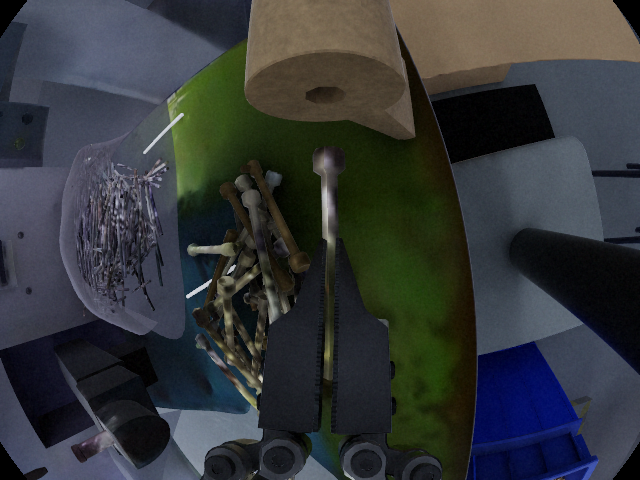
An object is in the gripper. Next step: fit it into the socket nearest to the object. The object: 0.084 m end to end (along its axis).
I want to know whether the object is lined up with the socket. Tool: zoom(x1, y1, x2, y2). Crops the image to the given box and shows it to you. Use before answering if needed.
zoom(220, 30, 420, 230)
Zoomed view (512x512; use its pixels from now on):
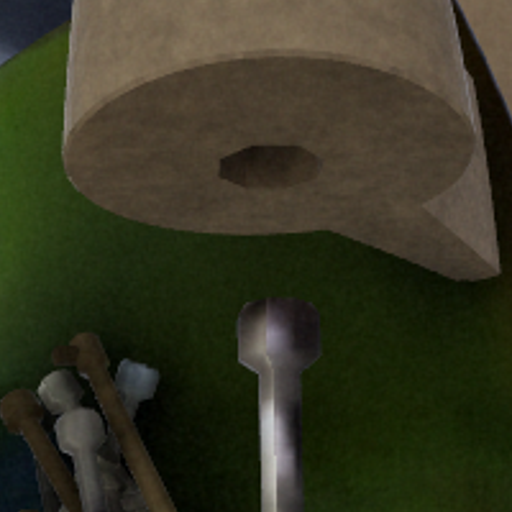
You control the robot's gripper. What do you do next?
It's lined up and straight, so push it straight in.
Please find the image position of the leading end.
[277, 306]
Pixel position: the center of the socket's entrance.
[270, 168]
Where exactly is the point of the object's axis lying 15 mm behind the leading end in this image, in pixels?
[280, 419]
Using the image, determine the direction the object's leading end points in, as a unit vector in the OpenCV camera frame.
[-0.02, -1.00, -0.09]
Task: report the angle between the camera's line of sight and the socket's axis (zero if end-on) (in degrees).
64
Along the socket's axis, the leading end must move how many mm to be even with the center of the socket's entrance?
20.2 mm
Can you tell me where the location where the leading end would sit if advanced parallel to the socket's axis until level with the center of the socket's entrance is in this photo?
[270, 168]
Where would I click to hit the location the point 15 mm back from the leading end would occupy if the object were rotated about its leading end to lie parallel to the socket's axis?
[282, 419]
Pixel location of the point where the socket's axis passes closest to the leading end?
[277, 305]
